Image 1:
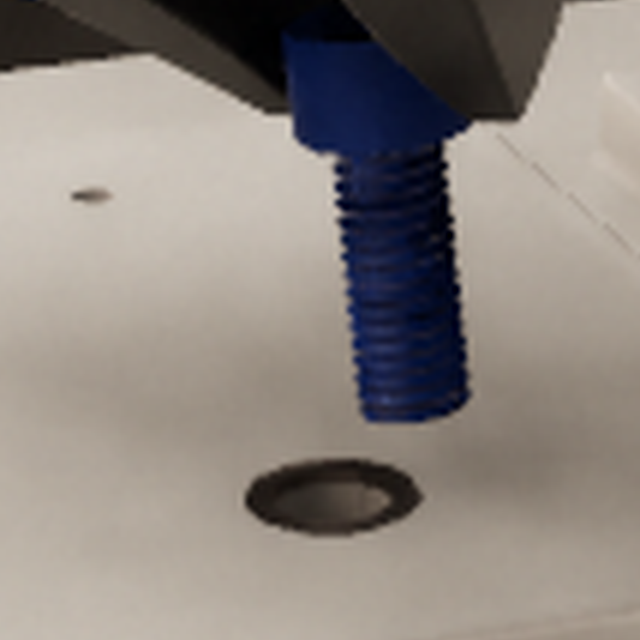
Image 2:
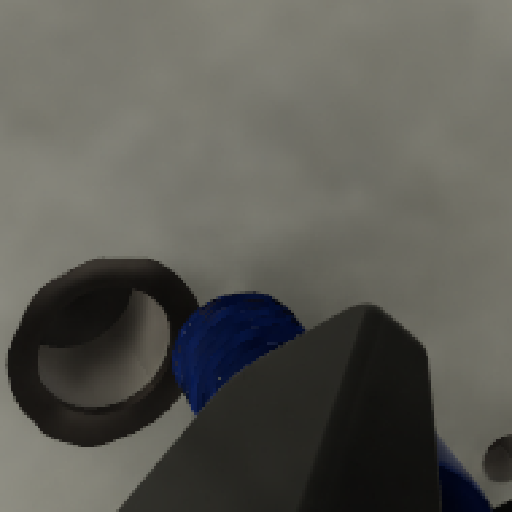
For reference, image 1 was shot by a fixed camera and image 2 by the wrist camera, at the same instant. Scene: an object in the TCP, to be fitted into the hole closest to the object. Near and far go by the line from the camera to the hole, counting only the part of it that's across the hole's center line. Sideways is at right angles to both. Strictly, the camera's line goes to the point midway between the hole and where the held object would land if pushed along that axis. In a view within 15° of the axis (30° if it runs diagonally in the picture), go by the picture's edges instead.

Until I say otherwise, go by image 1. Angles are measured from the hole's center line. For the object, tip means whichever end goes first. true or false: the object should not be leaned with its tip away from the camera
false
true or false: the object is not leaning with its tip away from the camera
true
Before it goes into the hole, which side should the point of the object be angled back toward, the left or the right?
It should be angled back toward the left.
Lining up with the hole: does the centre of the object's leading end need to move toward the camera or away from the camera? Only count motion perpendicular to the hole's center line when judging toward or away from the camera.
toward
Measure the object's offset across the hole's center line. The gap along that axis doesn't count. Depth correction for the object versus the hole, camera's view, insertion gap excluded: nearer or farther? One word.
nearer
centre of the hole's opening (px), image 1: [332, 495]
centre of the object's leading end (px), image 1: [414, 404]
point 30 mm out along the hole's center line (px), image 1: [321, 90]
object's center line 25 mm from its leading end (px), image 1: [378, 64]
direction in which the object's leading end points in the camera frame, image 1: [0.13, 0.94, 0.32]
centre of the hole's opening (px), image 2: [106, 351]
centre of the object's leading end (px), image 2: [236, 350]
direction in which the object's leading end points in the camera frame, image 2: [-0.31, -0.19, 0.93]
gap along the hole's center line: 5.4 mm
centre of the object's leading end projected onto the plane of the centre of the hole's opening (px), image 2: [210, 312]
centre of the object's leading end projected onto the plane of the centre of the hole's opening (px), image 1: [415, 473]
